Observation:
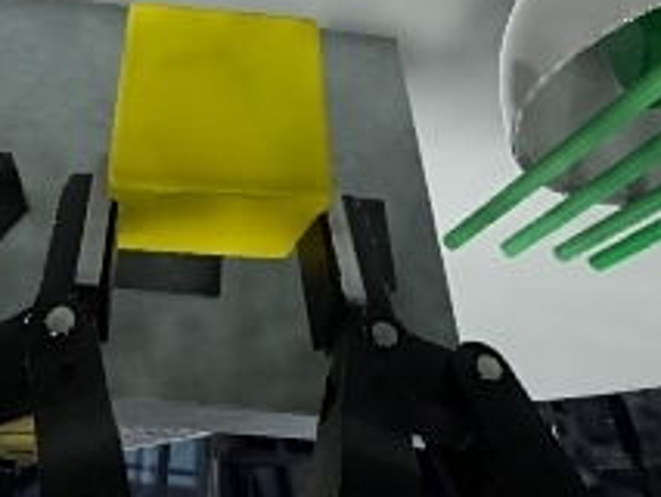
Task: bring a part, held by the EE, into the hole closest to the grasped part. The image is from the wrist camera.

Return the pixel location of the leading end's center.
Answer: [201, 170]
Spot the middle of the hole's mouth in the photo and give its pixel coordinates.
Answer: [156, 221]
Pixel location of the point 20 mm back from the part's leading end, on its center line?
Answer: [209, 142]
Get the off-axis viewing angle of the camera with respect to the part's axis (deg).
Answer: 22
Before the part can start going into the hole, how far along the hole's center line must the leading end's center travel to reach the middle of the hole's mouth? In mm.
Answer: Can't tell exactly at this size: probably 50 to 75 mm. A closer look would settle it.
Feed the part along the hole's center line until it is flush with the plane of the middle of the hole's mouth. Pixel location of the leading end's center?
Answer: [186, 242]
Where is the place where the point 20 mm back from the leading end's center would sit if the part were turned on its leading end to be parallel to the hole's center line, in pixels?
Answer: [209, 134]
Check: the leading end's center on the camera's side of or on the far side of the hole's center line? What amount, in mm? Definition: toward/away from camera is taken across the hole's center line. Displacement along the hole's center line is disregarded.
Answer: 6.3 mm to the camera's side
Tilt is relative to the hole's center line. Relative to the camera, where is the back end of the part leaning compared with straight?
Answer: Toward the camera
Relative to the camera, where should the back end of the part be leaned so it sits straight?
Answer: Away from the camera
